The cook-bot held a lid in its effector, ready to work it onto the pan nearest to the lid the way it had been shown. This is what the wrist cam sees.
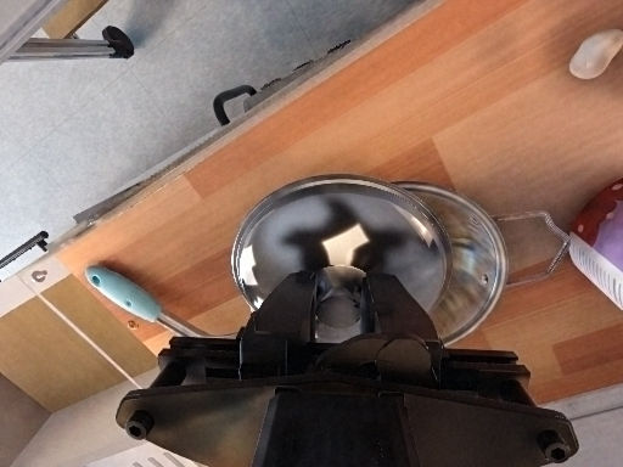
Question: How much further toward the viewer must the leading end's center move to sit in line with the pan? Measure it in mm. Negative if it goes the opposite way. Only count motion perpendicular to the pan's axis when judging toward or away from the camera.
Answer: -16.7
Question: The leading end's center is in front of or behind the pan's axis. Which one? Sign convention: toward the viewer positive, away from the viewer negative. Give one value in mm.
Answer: 16.7
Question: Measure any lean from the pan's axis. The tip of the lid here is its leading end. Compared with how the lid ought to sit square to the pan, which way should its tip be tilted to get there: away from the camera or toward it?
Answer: Away from the camera
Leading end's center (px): (339, 271)
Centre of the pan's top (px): (397, 281)
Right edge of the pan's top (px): (509, 272)
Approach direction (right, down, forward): [0.09, -0.45, 0.89]
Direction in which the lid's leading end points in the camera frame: [0.07, -0.56, 0.82]
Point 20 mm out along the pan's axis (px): (403, 308)
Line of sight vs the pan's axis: 35 degrees
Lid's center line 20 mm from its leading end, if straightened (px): (338, 301)
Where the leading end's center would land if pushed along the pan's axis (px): (340, 255)
